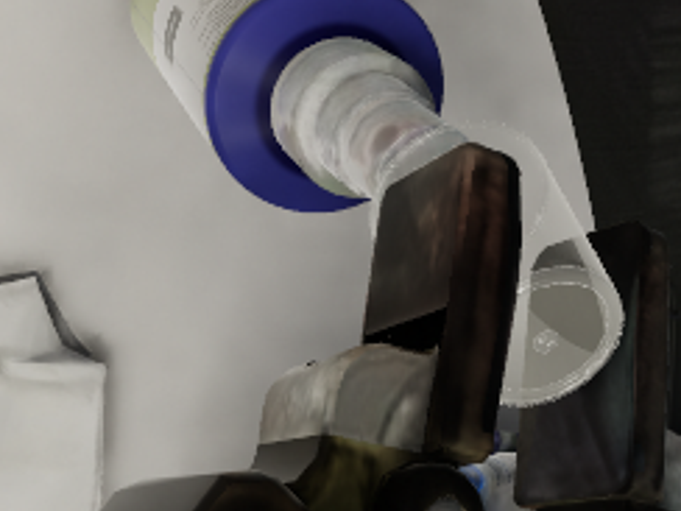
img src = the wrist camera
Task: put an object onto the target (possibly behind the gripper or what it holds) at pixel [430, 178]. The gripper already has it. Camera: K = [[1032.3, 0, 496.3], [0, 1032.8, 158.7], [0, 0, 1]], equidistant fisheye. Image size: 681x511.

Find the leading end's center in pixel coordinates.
(460, 203)
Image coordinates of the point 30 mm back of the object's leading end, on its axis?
(538, 328)
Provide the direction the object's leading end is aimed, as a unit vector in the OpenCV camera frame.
[-0.34, -0.47, 0.81]
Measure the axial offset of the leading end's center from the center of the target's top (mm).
15.3 mm
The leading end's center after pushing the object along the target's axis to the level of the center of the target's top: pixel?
(420, 171)
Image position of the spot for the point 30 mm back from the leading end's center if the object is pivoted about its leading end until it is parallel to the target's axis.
(565, 285)
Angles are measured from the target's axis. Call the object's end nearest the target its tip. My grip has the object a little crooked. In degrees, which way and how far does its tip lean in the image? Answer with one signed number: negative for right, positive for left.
-6°
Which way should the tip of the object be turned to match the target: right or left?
Left
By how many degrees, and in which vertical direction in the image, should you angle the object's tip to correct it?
10° down
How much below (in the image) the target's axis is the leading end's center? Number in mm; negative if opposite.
-1.4
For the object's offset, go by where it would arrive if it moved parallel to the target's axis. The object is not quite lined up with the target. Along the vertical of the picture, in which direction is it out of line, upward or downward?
Upward
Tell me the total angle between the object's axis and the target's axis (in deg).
12 deg
